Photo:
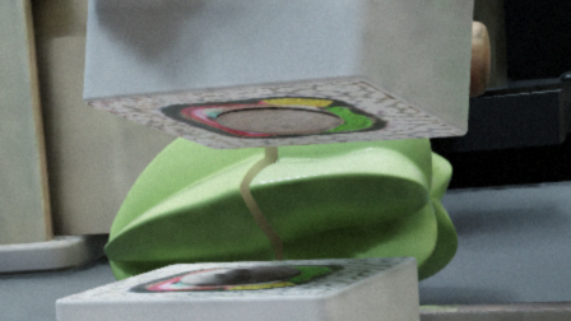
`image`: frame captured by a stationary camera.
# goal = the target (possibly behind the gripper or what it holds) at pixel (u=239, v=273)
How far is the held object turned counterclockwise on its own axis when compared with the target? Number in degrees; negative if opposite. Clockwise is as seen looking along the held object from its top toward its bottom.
-3.3
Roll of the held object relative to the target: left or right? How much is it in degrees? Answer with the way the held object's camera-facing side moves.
3.3 degrees left
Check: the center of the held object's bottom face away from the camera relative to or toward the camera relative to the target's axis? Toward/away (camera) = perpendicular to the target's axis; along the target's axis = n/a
Toward
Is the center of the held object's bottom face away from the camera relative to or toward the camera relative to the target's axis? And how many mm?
2.4 mm toward
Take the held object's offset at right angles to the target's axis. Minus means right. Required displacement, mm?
6.2 mm
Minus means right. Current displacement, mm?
-6.2 mm
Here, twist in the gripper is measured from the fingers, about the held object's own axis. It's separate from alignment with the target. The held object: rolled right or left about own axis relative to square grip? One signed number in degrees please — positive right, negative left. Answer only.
6.2
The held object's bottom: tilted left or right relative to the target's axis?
Left
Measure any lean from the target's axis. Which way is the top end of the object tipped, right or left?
It's tipped right.
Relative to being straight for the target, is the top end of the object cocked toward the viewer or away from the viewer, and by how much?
Away from the viewer, 11.8°
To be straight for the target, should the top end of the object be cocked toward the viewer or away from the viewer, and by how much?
Toward the viewer, 11.8°
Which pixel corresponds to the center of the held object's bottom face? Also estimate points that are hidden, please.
(278, 123)
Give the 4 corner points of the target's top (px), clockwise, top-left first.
(47, 297), (171, 260), (421, 251), (327, 291)
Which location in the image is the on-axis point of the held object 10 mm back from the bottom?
(282, 45)
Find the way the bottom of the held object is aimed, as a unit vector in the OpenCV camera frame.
[-0.06, 1.00, -0.02]
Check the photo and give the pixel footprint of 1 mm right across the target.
7.7
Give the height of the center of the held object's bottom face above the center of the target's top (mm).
19.2
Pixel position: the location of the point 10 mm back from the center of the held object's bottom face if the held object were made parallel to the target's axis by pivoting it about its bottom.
(272, 43)
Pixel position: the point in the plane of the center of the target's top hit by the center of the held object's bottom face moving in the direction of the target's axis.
(287, 272)
